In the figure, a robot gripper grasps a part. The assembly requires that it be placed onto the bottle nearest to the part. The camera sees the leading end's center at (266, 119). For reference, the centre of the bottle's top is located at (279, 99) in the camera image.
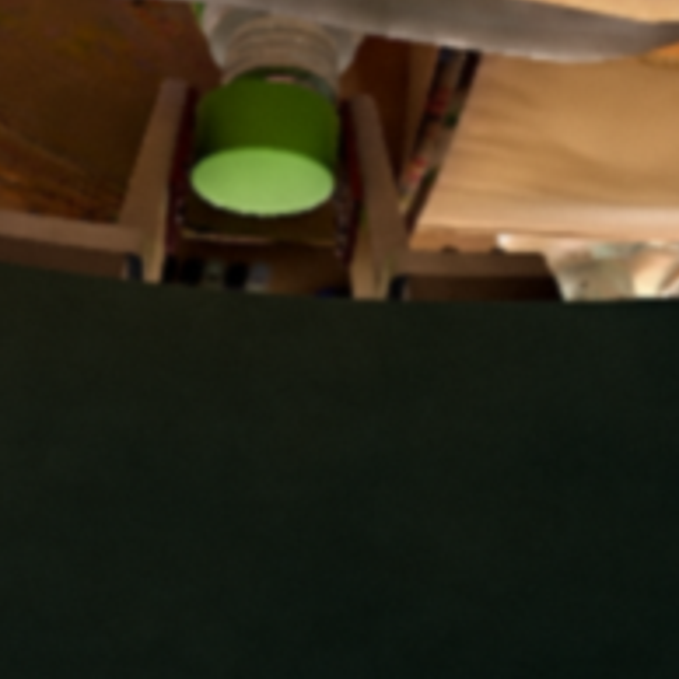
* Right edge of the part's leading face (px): (338, 122)
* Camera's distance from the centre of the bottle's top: 19.8 cm
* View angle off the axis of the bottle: 55 deg
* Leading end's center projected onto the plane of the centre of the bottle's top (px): (267, 99)
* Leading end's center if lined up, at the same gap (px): (278, 119)
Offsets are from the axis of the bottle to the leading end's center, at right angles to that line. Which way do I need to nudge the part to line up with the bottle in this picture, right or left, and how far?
Right, 2.7 mm
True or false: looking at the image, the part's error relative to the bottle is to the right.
False
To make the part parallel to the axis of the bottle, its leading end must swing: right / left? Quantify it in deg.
0 deg
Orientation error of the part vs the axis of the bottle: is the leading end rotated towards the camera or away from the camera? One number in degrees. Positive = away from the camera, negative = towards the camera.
-1
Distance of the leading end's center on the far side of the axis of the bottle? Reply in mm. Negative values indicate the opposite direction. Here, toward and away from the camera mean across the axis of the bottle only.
+0.3
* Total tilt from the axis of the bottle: 1 deg
